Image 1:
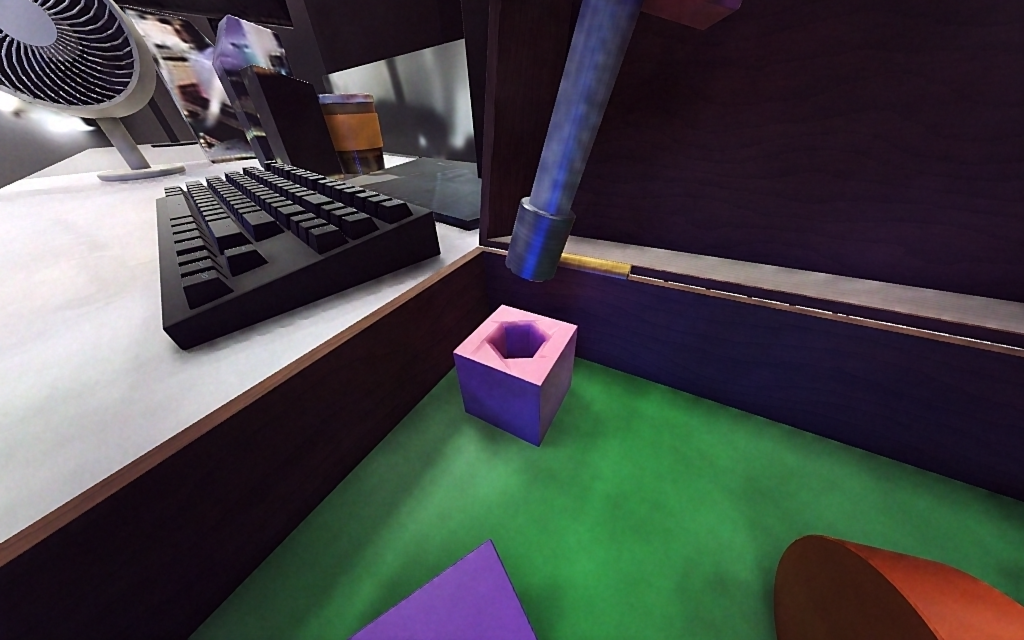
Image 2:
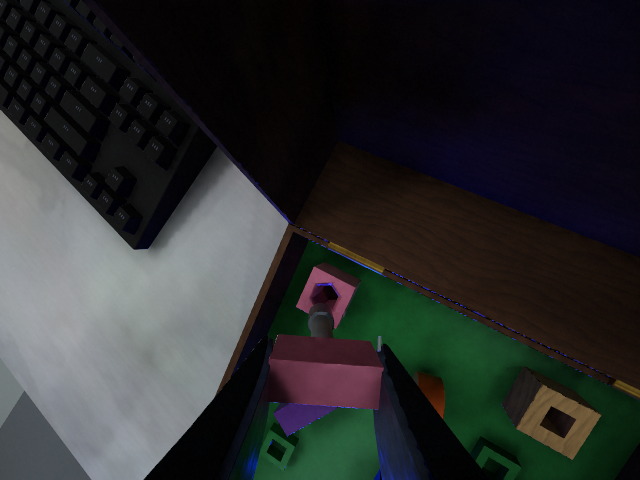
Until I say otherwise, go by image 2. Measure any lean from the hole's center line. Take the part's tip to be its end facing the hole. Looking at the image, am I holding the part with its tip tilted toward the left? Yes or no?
Yes
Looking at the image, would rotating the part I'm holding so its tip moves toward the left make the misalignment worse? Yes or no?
Yes
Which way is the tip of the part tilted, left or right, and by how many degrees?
Left, 16 degrees
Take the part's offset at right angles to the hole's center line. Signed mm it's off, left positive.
-3.5 mm
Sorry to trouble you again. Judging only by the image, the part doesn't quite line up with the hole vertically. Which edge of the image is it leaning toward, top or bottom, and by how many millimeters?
Bottom, 2.8 mm
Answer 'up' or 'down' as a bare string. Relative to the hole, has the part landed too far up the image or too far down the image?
down
